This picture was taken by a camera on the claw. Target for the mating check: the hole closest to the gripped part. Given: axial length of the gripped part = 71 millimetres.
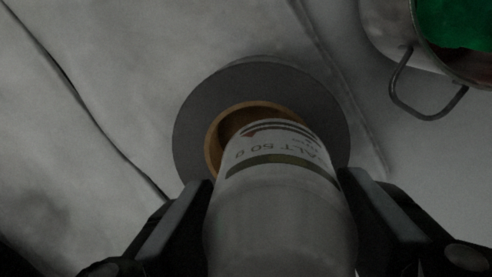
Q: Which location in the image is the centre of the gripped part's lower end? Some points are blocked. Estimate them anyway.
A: (275, 168)

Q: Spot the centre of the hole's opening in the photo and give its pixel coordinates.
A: (259, 153)

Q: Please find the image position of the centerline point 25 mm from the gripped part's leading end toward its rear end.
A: (276, 197)

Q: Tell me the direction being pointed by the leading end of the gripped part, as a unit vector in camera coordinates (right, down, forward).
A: [0.08, -0.28, 0.96]

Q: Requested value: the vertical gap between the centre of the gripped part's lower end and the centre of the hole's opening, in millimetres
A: 21.1

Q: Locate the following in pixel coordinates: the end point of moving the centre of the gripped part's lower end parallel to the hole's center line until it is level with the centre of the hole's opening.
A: (274, 149)

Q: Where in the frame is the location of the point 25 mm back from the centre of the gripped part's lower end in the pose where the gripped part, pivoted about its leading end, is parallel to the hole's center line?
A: (278, 201)

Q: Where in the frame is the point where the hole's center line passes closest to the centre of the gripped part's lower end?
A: (258, 173)

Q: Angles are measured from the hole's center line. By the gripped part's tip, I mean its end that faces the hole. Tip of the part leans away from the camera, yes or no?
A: Yes

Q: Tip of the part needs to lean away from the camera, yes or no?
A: No

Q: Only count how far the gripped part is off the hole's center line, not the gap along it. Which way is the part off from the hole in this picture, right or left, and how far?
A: Right, 7.4 mm

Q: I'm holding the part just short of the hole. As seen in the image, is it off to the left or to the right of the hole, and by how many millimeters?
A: To the right, 7.4 mm

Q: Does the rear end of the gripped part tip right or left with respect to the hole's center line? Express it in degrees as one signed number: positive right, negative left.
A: -1

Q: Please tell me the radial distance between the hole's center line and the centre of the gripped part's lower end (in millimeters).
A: 7.6
